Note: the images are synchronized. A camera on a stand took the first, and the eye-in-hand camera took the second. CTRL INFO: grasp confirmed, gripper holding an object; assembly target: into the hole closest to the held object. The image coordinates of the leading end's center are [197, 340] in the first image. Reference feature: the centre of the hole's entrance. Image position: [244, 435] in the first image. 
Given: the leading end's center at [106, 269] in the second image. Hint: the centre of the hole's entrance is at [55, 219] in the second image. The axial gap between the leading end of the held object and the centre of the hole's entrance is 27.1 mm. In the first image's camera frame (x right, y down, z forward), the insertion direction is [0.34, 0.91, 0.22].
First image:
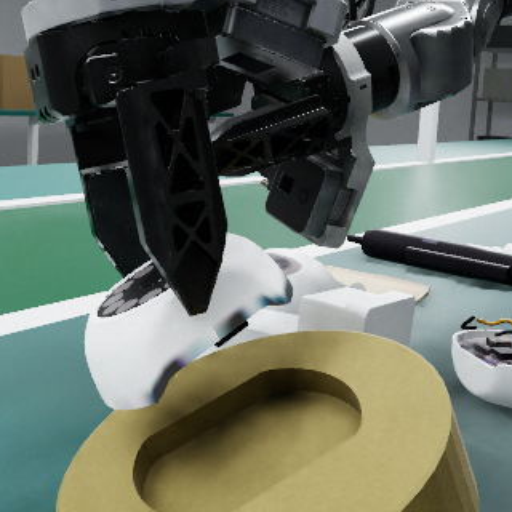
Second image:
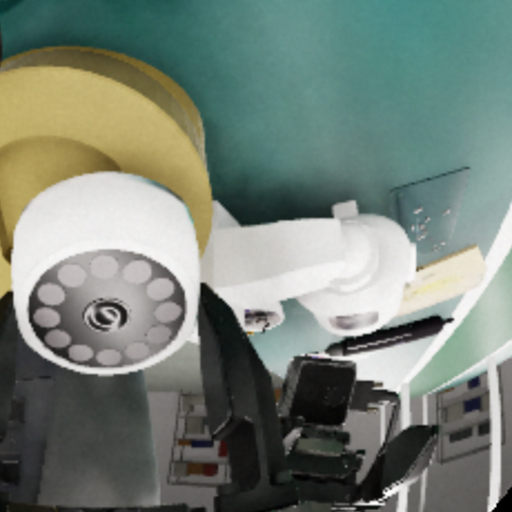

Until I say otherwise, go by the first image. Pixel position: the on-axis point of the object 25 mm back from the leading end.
[163, 284]
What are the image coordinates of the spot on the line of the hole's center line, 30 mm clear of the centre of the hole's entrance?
[216, 362]
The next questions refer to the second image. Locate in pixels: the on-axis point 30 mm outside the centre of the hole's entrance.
[36, 261]
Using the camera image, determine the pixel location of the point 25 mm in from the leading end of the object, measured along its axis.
[107, 309]
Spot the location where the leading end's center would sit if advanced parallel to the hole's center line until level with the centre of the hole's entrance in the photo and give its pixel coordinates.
[115, 229]
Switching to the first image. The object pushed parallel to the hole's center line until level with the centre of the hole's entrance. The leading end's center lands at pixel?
[221, 401]
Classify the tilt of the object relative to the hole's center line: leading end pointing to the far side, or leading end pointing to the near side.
near side
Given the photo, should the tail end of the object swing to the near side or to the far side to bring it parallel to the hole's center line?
near side
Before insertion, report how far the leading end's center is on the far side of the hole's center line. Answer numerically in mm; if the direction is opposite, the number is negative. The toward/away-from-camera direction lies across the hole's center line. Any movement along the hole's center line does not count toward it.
28
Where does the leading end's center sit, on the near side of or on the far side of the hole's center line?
far side
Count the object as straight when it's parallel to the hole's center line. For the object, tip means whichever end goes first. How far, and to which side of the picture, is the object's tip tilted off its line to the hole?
10° to the right
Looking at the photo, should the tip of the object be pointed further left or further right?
It should be pointed further left.
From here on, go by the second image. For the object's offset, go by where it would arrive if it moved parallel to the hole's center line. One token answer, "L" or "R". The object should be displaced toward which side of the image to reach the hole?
L
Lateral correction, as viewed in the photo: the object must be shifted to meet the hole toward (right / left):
Left
